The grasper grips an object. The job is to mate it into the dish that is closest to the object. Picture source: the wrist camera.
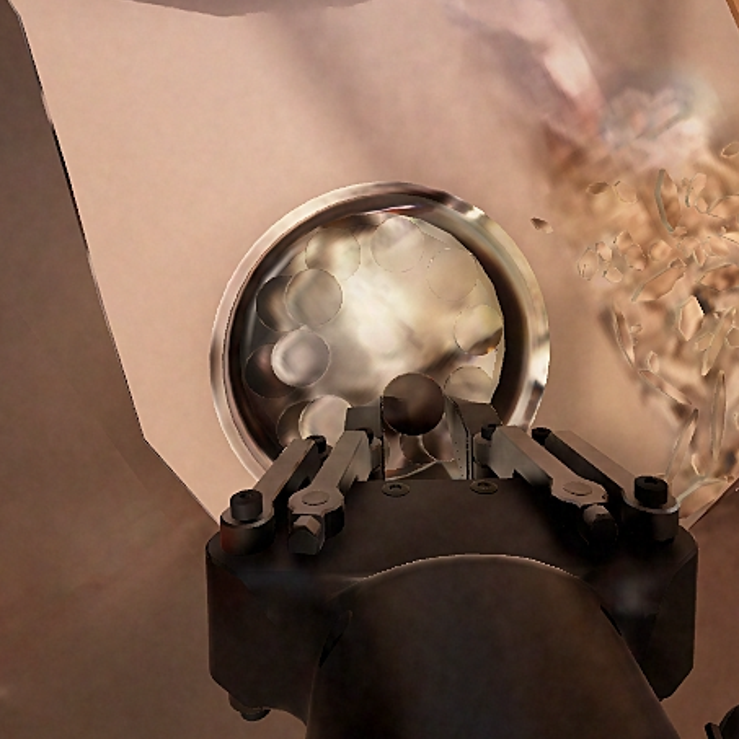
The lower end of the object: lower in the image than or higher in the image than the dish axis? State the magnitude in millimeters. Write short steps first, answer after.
Leading end at [412, 403], dish at [391, 356]
Gap along the axis ≈ 26.3 mm
Pushed straight in, it lands at [396, 385]
Its miss has a component of 28.8 px down in the image
Scale that way ≈ 2.31 px/mm
Offset = 28.8 / 2.31 = 12.5 mm
Answer: lower, 12.5 mm
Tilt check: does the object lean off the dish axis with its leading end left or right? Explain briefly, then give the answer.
Leading end at [412, 403]
10 mm back along its center line: [414, 412]
If it were straight, that would be at [420, 411]
The difference has a component of 5.5 px left
At about 2.62 px/mm, that's 5.5 / 2.62 = 2.1 mm
Its rear end leans asin(2.1 / 10) = 12° that way, so its leading end points right
Answer: right
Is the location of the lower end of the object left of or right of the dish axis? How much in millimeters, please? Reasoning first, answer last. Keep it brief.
Leading end at [412, 403], dish at [391, 356]
Gap along the axis ≈ 26.3 mm
Pushed straight in, it lands at [396, 385]
Its miss has a component of 5.2 px right
Scale that way ≈ 2.28 px/mm
Offset = 5.2 / 2.28 = 2.3 mm
Answer: right, 2.3 mm
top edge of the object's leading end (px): [413, 371]
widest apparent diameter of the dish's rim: 327 px
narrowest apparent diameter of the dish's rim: 309 px
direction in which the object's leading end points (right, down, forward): [-0.02, -0.10, 0.99]
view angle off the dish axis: 19 degrees
